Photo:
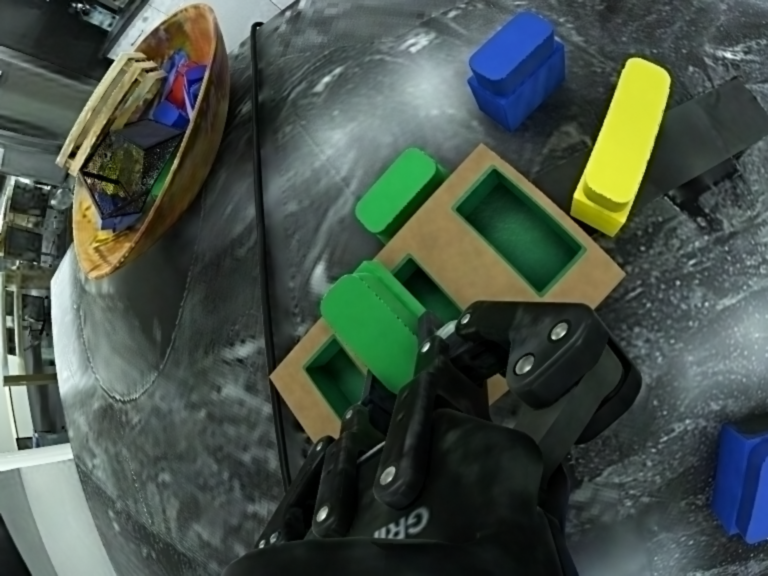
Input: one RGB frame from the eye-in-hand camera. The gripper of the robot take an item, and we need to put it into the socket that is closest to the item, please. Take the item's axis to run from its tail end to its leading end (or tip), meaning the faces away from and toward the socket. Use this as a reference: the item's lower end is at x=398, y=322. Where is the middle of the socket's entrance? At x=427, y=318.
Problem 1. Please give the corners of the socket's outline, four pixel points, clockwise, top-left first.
x=410, y=256, x=488, y=342, x=444, y=382, x=372, y=296

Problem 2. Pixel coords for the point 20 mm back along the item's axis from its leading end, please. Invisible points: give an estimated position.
x=386, y=328

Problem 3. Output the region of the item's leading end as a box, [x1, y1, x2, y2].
[341, 259, 460, 383]

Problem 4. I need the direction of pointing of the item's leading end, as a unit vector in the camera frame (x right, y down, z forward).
[0.33, -0.08, 0.94]

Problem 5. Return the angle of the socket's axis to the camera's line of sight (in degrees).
19

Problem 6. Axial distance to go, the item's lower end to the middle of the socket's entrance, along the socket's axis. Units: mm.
10.2 mm

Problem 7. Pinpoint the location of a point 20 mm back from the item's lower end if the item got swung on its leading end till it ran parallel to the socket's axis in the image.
x=381, y=322

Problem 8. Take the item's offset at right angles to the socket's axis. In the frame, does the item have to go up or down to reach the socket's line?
It has to go up in the frame.

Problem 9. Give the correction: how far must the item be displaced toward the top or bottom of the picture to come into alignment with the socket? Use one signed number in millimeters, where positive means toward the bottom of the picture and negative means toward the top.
-1.1 mm

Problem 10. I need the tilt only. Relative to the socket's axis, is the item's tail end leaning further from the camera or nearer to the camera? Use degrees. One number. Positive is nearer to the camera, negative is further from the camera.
6

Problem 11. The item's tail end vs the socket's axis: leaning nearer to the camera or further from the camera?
nearer

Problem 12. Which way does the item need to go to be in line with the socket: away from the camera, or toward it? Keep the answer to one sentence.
It needs to go toward the camera.

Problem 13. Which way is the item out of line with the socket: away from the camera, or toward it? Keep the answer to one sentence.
It is out of line away from the camera.

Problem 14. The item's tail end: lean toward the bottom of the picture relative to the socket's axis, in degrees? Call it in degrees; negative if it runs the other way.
9

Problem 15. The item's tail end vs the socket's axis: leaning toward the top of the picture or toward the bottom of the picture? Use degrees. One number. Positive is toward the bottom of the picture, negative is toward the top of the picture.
9
